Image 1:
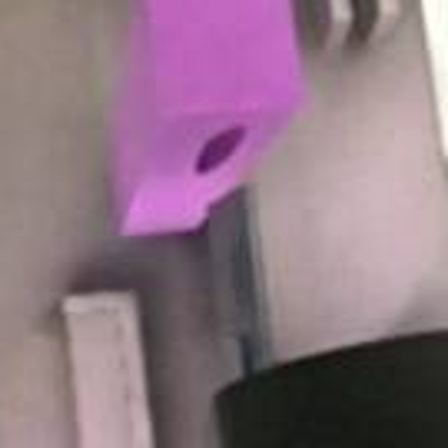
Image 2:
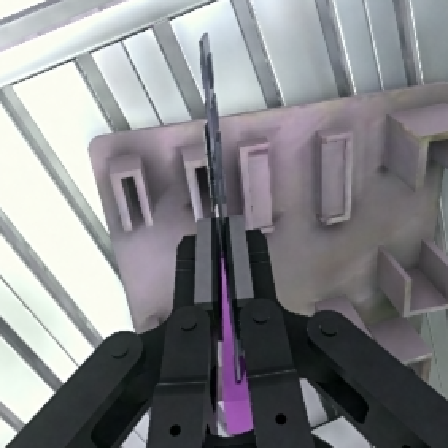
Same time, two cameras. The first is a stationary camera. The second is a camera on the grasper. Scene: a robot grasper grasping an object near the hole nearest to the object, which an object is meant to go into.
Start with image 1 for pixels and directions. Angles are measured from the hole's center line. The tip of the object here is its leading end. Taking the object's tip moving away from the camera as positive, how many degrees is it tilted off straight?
-4°
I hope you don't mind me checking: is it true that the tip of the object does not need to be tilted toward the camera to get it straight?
Yes
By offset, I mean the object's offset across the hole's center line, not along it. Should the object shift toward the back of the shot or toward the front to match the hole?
Toward the back
